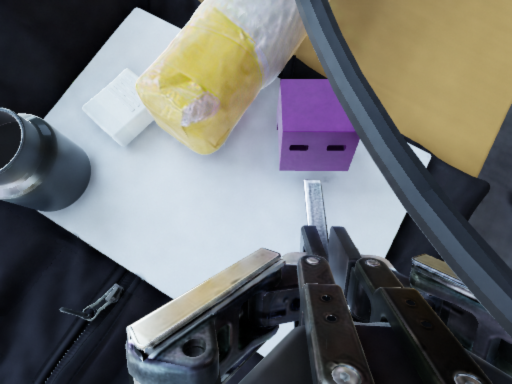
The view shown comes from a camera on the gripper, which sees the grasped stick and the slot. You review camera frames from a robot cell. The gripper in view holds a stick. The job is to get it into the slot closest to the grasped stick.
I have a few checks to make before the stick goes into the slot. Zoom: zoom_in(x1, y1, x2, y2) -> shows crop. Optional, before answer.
zoom_in(220, 130, 350, 260)
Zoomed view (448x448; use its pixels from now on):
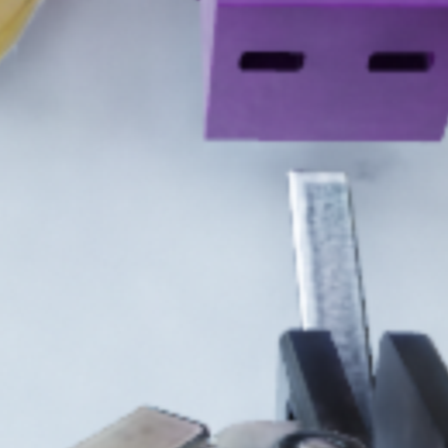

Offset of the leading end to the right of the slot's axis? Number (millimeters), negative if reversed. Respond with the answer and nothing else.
6

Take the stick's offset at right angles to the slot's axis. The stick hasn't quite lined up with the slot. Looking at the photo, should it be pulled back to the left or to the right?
It should be pulled back to the left.

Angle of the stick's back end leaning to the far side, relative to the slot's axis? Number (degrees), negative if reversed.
-1

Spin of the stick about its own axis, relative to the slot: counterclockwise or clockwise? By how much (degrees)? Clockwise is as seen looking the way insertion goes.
0°

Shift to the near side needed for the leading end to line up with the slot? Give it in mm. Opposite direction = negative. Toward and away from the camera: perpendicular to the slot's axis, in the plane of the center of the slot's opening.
4

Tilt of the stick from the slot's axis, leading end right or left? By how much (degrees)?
0°
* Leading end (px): [317, 175]
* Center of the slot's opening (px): [271, 61]
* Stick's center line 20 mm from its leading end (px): [327, 271]
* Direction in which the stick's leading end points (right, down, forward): [0.01, -0.82, 0.57]
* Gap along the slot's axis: 24 mm
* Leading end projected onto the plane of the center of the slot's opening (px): [307, 71]
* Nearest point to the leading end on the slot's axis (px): [279, 166]
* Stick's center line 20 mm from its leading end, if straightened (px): [326, 273]
